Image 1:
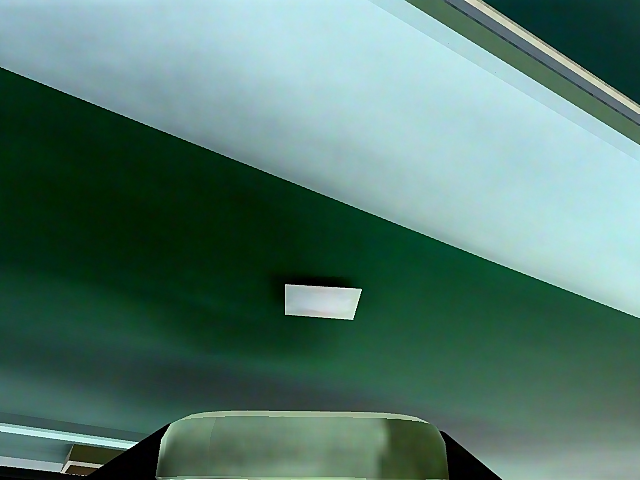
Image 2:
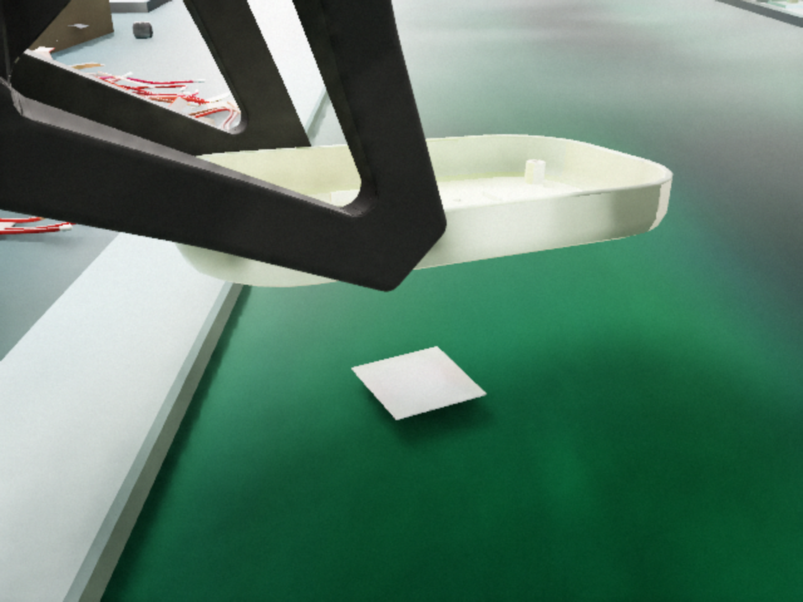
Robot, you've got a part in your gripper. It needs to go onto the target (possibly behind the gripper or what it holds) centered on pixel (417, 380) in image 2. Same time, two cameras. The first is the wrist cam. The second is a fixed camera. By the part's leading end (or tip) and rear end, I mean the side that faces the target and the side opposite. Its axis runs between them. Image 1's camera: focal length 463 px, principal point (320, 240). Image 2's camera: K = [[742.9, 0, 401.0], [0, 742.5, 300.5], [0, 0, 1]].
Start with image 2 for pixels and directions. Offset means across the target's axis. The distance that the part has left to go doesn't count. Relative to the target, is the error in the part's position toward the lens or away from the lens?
Toward the lens
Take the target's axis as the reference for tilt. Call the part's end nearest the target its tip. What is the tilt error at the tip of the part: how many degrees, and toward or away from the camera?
5.2° toward the camera
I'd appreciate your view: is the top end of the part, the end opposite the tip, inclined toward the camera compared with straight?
No
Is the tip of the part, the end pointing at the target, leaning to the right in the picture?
No
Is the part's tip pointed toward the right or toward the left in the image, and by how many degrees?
Toward the left, 1.6°
